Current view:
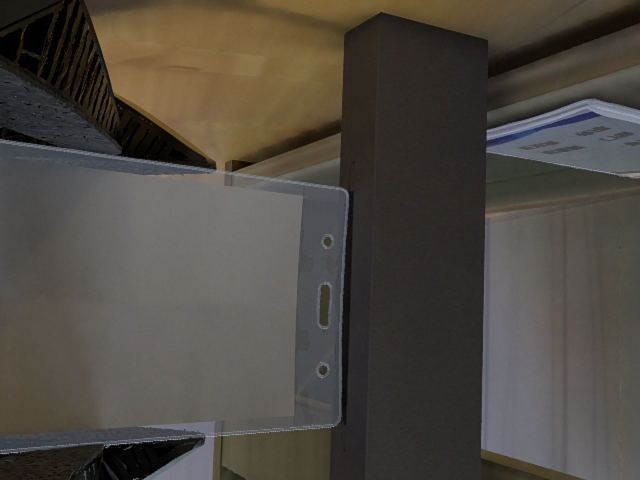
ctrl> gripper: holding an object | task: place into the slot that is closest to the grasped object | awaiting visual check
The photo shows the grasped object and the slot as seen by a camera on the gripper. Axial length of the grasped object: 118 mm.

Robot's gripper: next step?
Swing the object's rear end 5.0° away from the camera, pivoting on its leading end. Shift the object 0.07 cm up in the image. Then guide it straight in.
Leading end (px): (343, 305)
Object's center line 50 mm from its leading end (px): (198, 301)
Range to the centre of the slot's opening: 23.3 cm
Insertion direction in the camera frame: [0.87, 0.07, 0.48]
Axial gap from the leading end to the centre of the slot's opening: 0.08 cm
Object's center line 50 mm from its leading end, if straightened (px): (192, 301)
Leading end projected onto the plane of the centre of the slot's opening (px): (346, 305)
